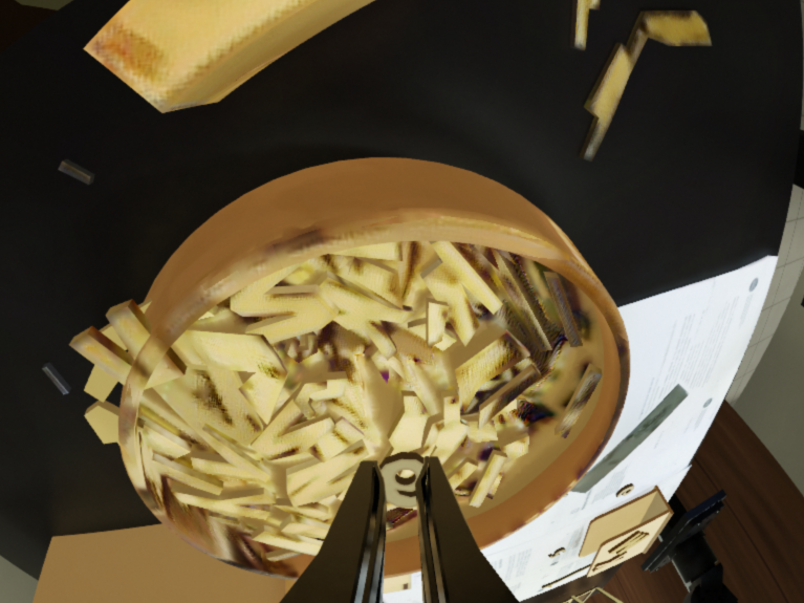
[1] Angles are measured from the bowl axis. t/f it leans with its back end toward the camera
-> true
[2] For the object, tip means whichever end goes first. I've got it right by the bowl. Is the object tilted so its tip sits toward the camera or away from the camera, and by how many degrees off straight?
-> Tip away from the camera, 17°
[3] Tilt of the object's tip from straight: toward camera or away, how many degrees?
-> Away, 17°
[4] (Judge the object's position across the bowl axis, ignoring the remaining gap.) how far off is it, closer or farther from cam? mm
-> closer, 11.7 mm
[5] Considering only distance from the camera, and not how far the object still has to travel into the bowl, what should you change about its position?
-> Move it farther from the camera
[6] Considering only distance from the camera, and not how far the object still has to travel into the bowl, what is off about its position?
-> It is too close to the camera
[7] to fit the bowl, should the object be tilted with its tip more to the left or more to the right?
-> left
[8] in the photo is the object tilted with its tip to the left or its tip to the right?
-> right
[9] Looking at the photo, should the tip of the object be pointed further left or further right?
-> It should be pointed further left.
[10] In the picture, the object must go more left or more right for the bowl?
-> More left
